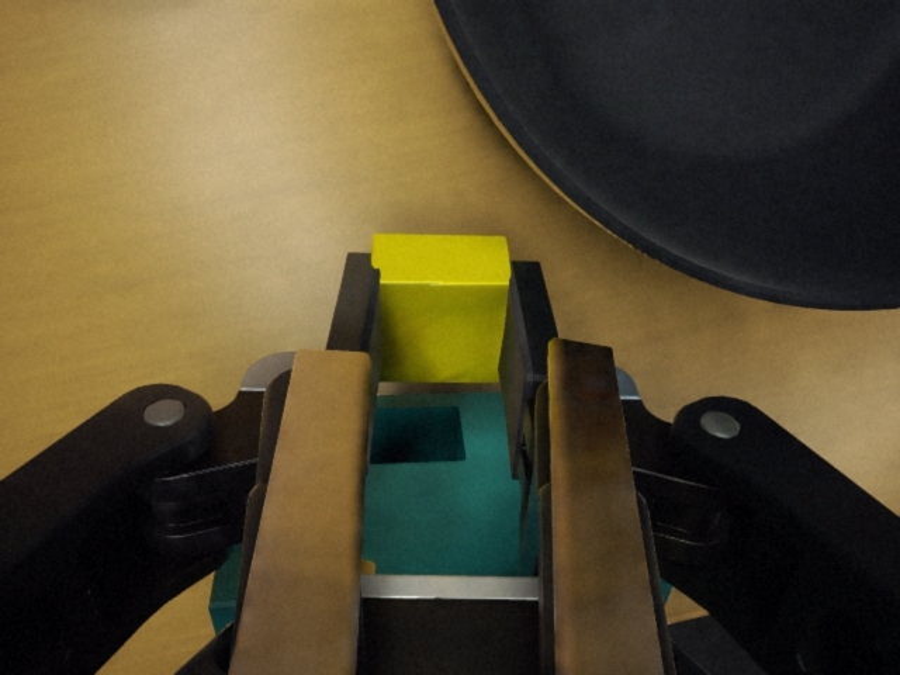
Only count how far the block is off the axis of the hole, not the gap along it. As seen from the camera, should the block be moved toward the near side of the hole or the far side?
far
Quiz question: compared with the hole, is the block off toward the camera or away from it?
Toward it
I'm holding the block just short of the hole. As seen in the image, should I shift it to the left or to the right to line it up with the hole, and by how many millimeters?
To the left, 7.0 mm
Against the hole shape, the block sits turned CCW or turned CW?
CW
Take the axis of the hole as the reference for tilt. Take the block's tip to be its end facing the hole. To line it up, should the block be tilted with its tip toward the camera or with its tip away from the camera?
Tilt it 4.4° with its tip toward the camera.
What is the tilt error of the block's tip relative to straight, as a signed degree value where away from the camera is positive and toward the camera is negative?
+4.4°
